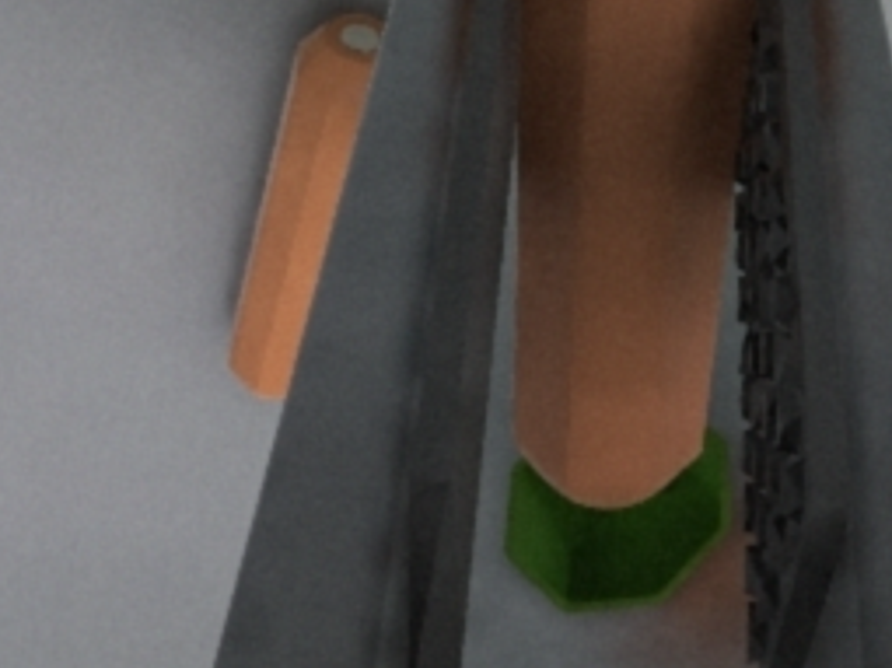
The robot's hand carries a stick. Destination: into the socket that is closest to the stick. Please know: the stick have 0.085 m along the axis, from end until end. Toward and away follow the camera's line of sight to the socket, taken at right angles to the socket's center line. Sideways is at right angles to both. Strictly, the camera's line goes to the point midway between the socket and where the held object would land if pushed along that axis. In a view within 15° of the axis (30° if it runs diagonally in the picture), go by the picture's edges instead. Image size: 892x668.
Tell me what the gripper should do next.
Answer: Swing the stick's back end 19° left, pivoting on its leading end. Move the stick 1.4 mm closer to the camera. Then guide it straight in.
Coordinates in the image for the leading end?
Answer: [605, 460]
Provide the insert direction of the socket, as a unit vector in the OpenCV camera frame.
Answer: [0.25, 0.72, 0.65]
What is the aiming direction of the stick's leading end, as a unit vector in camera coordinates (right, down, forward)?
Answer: [-0.06, 0.82, 0.57]
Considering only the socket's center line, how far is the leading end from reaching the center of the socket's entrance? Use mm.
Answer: 4.1 mm
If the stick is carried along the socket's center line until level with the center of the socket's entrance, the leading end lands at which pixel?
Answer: [617, 482]
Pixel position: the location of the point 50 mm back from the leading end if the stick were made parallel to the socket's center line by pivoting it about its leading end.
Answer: [425, 110]
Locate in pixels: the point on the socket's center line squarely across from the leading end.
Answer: [605, 475]
